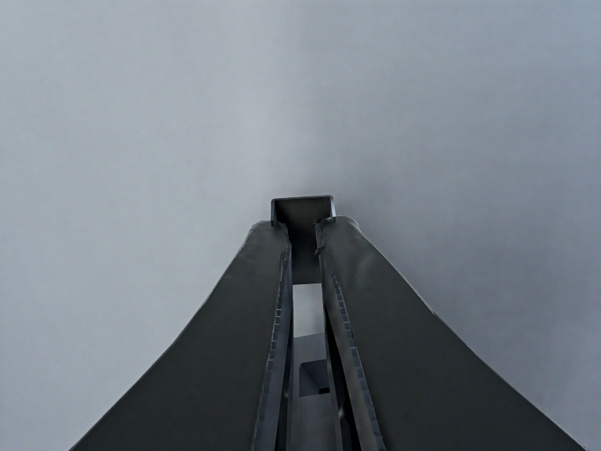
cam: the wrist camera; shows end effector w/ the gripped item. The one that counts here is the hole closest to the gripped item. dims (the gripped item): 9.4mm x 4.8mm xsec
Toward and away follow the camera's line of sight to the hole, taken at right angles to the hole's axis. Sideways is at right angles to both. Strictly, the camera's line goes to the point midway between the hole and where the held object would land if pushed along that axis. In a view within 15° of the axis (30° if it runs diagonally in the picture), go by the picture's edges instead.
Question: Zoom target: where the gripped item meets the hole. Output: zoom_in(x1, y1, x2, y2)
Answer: zoom_in(170, 170, 430, 430)
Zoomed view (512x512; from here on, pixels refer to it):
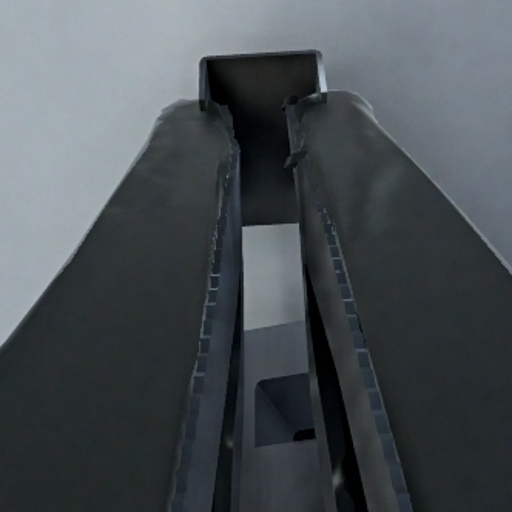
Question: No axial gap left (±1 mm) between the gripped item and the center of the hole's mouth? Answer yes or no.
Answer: no
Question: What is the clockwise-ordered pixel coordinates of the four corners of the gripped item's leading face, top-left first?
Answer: (222,224), (321,218), (326,260), (222,266)
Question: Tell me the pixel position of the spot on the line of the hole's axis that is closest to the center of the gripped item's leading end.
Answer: (261,334)
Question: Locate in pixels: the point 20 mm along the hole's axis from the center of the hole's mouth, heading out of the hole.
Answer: (237,298)
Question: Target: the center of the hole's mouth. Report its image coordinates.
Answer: (310,404)
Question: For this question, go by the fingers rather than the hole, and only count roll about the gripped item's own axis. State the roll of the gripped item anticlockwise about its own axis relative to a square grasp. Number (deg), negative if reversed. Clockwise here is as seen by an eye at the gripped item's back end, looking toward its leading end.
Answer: 0
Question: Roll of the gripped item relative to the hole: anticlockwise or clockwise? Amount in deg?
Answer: 2° anticlockwise
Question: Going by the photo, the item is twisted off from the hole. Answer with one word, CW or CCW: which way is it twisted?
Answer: CCW
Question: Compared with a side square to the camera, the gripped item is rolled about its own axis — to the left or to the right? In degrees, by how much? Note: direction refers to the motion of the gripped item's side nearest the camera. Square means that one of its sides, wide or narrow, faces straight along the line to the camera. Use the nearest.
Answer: 1° left
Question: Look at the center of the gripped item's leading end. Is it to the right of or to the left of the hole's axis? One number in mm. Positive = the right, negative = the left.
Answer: 5.1
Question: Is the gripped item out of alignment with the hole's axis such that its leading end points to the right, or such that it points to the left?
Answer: left
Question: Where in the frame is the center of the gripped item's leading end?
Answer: (273,242)
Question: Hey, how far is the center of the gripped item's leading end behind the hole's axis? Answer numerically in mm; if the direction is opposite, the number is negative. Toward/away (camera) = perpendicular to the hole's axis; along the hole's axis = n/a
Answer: 7.8
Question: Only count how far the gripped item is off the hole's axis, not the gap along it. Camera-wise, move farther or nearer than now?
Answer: Nearer
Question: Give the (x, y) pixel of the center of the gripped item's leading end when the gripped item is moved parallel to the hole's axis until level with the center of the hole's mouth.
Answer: (316,317)
